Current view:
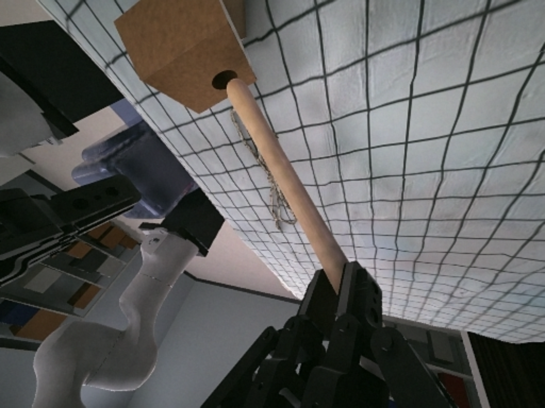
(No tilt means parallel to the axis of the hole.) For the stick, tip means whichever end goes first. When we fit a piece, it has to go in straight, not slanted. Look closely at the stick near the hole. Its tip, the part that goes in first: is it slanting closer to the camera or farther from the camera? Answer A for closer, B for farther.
B
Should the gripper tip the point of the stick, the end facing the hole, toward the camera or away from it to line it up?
Toward the camera
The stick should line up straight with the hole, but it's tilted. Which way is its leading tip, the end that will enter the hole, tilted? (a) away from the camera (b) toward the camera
a
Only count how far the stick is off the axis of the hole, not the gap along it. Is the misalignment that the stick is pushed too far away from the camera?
No
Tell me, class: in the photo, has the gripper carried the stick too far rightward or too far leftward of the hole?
It has carried it too far rightward.
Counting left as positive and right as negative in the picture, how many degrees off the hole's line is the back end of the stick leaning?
-6°
